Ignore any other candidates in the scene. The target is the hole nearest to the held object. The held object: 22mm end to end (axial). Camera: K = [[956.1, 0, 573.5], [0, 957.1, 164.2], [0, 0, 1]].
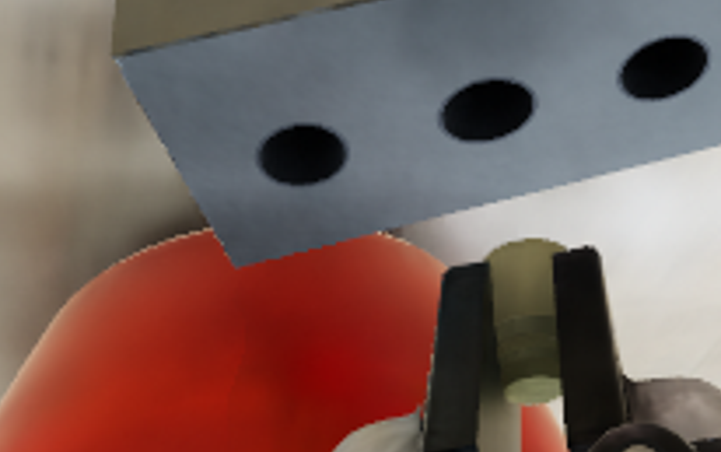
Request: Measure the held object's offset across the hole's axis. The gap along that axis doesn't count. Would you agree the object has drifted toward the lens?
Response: No

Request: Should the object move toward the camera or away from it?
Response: toward

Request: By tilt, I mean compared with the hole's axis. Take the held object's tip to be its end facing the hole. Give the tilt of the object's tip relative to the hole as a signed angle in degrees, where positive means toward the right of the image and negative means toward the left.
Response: +10°

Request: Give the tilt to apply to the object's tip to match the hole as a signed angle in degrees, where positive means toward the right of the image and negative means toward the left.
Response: -10°
